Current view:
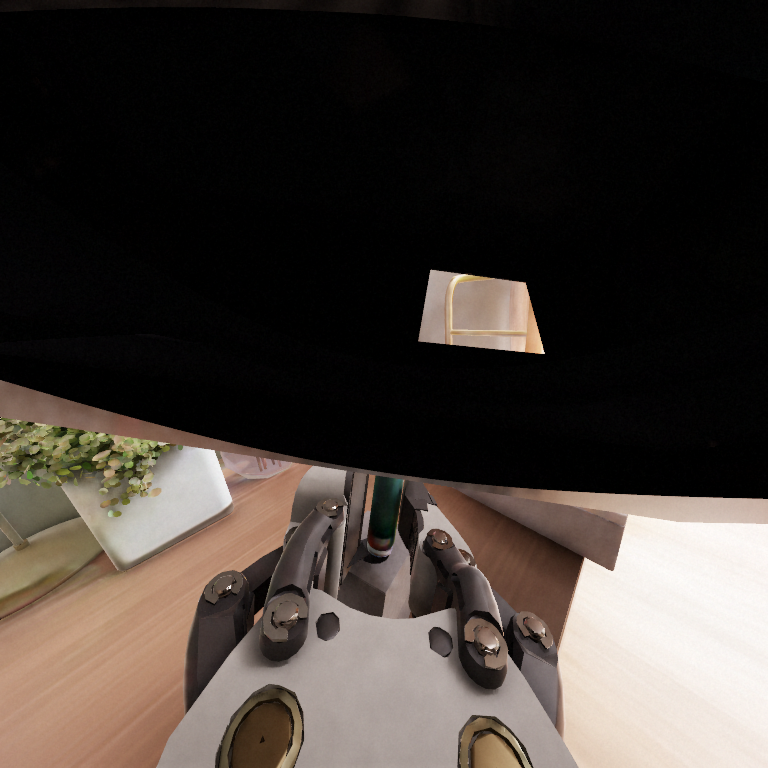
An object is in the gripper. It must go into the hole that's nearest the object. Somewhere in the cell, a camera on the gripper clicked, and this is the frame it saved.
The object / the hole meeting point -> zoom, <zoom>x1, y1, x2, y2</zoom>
<zoom>270, 470, 430, 630</zoom>
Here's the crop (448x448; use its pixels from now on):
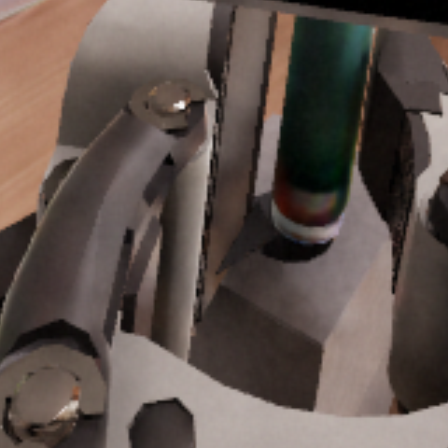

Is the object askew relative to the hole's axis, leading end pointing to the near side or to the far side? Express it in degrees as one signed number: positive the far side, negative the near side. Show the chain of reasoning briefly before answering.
If it were straight, the object would be seen about 51° from end-on
It's seen about 51° from end-on
Its rear end leans 51 - 51 = 0°
Answer: 0

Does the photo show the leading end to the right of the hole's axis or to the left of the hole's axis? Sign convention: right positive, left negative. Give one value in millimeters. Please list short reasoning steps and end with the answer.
Leading end at [306, 216], hole at [288, 224]
Gap along the axis ≈ 4.0 mm
Pushed straight in, it lands at [304, 234]
Its miss has a component of 17.3 px right
Scale that way ≈ 4.95 px/mm
Offset = 17.3 / 4.95 = 3.5 mm
Answer: 3.5

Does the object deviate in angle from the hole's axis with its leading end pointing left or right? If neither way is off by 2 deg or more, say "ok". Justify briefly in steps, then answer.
Leading end at [306, 216]
30 mm back along its center line: [326, 77]
If it were straight, that would be at [327, 76]
The difference has a component of 0.8 px left
At about 5.13 px/mm, that's 0.8 / 5.13 = 0.2 mm
Its rear end leans asin(0.2 / 30) = 0° that way
Answer: ok
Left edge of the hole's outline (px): [241, 215]
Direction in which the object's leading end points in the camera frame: [-0.13, 0.98, 0.12]
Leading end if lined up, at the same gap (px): [290, 205]
